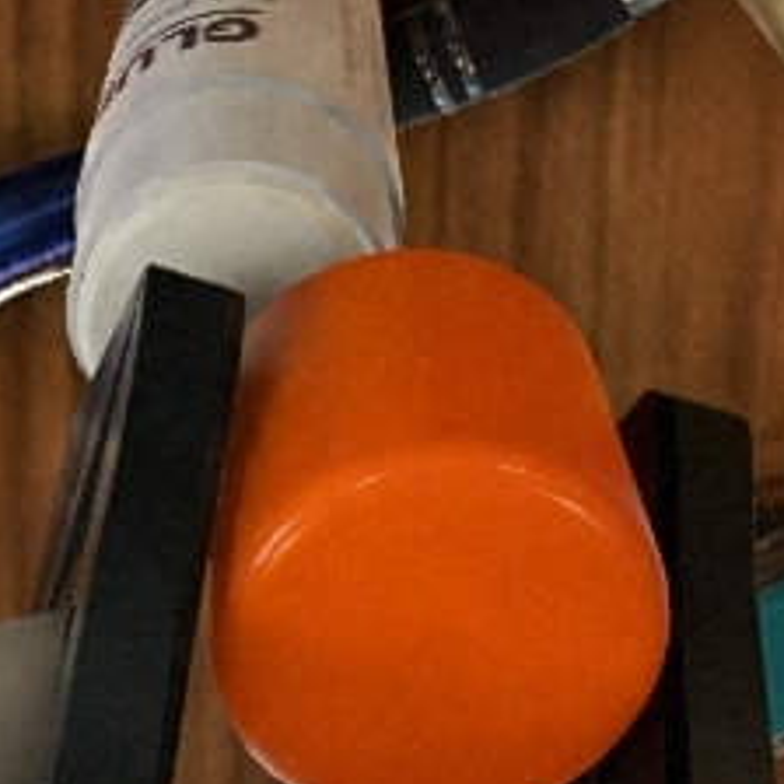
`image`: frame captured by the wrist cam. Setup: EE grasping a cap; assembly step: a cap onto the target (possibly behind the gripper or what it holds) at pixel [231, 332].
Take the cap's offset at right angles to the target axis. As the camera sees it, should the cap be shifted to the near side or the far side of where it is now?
the near side
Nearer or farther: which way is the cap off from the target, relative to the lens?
Farther
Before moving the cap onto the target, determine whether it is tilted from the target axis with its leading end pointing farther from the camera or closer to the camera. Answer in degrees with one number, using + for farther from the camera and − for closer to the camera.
-3
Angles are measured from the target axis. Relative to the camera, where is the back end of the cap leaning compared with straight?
Away from the camera
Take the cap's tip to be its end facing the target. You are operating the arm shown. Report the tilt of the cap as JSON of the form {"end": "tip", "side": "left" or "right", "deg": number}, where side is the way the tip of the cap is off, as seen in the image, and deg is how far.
{"end": "tip", "side": "left", "deg": 3}
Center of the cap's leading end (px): [407, 421]
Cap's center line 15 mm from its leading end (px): [434, 550]
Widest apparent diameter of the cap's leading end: 393 px
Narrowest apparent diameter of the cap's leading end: 335 px
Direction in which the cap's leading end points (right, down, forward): [-0.14, -0.33, 0.93]
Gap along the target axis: 8.2 mm
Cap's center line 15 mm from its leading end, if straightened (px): [421, 542]
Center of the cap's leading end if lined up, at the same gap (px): [228, 388]
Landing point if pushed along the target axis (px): [400, 364]
